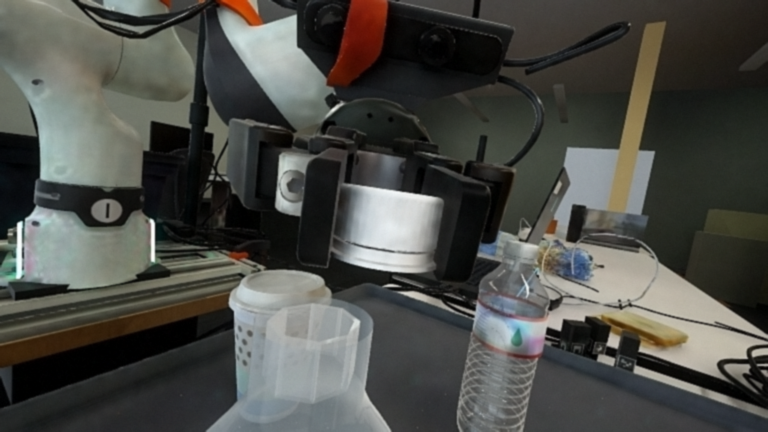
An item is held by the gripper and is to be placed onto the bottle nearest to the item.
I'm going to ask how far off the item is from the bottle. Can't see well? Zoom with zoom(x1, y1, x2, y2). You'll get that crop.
zoom(220, 80, 510, 370)
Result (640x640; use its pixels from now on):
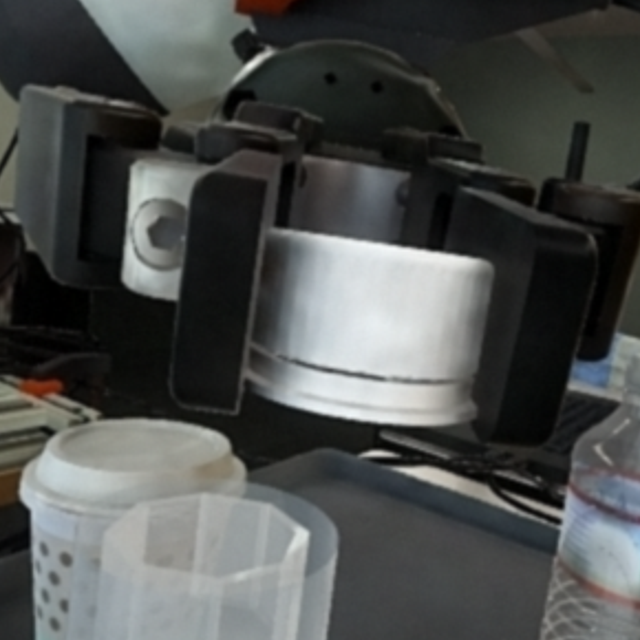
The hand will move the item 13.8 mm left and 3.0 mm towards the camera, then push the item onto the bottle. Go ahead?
Yes. It's already straight, so go ahead.
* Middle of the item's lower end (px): (356, 391)
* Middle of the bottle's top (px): (211, 532)
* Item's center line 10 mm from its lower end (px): (370, 302)
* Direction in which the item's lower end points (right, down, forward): [-0.15, 0.98, 0.09]
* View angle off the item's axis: 77.4°
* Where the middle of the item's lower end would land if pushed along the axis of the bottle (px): (337, 532)
